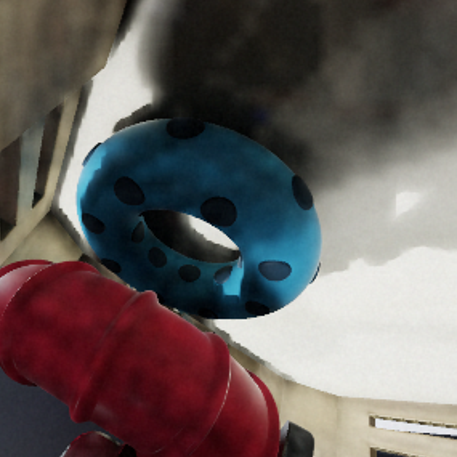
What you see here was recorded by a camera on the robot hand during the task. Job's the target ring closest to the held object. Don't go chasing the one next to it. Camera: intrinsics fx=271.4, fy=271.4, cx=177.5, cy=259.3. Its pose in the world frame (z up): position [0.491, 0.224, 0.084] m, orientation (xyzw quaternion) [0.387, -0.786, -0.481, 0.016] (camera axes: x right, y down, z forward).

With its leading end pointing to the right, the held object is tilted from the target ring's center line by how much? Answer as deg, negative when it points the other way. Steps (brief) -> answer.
Leading end at (147, 339)
20 mm back along its center line: (113, 396)
If it were straight, that would be at (120, 399)
The difference has a component of 8.0 px to the left
At about 3.27 px/mm, that's 8.0 / 3.27 = 2.4 mm
Its back end leans asin(2.4 / 20) = 7° that way, so its leading end points to the right
Answer: 7
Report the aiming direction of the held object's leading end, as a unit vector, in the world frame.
[-0.11, -0.06, -0.99]
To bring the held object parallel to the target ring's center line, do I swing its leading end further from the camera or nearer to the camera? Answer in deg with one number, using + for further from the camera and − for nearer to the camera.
0
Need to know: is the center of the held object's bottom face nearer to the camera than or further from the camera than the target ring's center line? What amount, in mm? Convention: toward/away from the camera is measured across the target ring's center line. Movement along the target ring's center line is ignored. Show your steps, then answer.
Leading end at (147, 339), target ring at (176, 270)
Gap along the axis ≈ 26.9 mm
Pushed straight on, it lands at (174, 276)
Its miss has a component of 6.6 px further from the camera
Scale that way ≈ 1.26 px/mm
Offset = 6.6 / 1.26 = 5.2 mm
Answer: further, 5.2 mm
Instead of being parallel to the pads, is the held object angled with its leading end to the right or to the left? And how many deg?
left, 2°
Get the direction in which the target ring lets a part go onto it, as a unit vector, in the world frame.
[0.00, 0.00, -1.00]
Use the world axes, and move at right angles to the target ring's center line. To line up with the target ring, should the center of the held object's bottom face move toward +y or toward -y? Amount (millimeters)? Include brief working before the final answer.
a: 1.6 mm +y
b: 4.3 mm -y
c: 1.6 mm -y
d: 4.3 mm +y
Move to the right ≈ -0.4 mm, along [-0.87, -0.49, 0.00]
Move further from the camera ≈ -5.2 mm, along [-0.49, 0.87, 0.00]
y: -0.4 × -0.49 + -5.2 × 0.87 = -4.3 mm
Answer: b
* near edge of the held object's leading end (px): (168, 292)
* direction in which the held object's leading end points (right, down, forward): [0.46, -0.71, 0.53]
